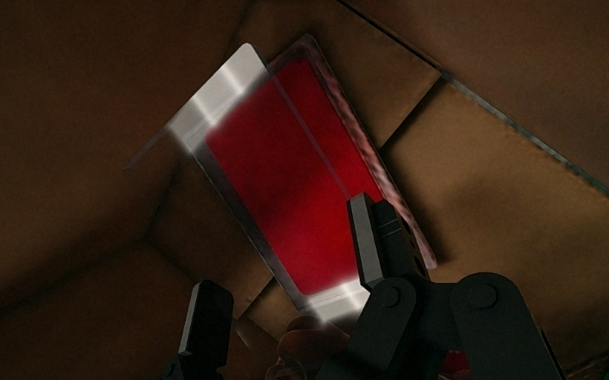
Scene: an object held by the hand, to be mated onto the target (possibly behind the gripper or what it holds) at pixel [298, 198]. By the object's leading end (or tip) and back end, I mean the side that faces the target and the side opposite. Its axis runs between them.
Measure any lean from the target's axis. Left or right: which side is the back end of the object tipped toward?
Left
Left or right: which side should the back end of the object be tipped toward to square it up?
Right
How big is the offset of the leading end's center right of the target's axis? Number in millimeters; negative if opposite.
-6
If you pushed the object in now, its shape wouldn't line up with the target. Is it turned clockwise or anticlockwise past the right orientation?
It's turned anticlockwise past it.
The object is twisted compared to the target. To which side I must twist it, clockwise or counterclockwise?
Clockwise
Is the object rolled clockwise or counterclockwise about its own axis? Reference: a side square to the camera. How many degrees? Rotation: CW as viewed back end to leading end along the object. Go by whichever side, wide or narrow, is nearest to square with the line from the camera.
Clockwise, 11°
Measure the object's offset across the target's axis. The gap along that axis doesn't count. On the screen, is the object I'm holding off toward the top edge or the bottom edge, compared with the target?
bottom
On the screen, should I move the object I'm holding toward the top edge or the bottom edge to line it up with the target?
top
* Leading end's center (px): (262, 240)
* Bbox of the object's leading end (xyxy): [129, 37, 435, 372]
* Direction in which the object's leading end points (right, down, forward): [0.41, -0.37, 0.83]
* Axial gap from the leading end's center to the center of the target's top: 37 mm
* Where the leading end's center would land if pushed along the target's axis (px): (286, 216)
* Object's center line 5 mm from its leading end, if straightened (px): (258, 245)
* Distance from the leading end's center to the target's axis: 12 mm
